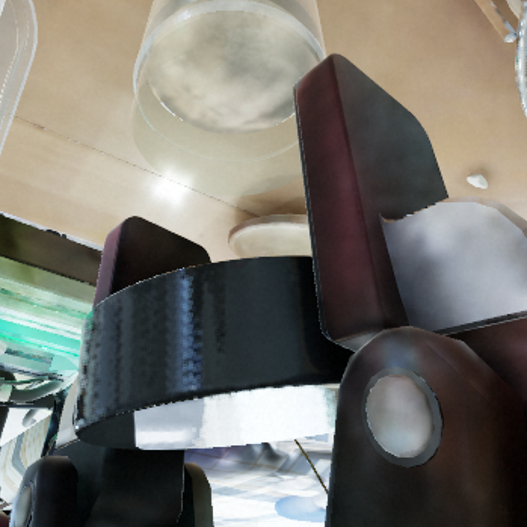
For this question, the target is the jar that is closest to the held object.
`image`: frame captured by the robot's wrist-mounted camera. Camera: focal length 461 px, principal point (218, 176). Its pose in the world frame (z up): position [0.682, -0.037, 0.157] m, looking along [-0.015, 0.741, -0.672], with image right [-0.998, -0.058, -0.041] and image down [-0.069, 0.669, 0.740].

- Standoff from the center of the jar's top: 39.4 mm
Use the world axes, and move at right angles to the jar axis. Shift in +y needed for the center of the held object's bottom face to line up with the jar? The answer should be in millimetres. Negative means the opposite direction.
-0.1
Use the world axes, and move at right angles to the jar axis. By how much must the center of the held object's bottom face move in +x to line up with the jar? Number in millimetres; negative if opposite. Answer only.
3.3
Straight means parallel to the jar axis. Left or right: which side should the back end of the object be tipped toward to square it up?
Left
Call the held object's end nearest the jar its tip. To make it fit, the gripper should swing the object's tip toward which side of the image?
Right
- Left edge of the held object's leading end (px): (86, 340)
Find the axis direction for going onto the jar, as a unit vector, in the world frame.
[0.00, 0.00, -1.00]
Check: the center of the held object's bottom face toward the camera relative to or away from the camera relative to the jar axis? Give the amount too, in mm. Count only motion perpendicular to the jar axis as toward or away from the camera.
Away, 0.3 mm
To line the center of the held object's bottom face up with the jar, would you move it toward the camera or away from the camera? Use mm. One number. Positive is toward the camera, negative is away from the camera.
0.3
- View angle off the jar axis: 43 degrees
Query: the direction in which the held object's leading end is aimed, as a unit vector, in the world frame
[0.14, -0.10, -0.99]
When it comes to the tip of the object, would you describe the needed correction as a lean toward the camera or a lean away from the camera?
Away
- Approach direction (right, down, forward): [0.04, -0.74, 0.67]
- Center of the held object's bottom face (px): (245, 325)
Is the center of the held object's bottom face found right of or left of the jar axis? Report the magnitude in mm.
Right, 3.3 mm
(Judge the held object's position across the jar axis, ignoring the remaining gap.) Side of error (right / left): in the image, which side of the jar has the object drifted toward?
Right
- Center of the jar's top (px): (229, 134)
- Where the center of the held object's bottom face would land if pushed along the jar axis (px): (245, 135)
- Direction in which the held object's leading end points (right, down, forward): [-0.09, -0.81, 0.58]
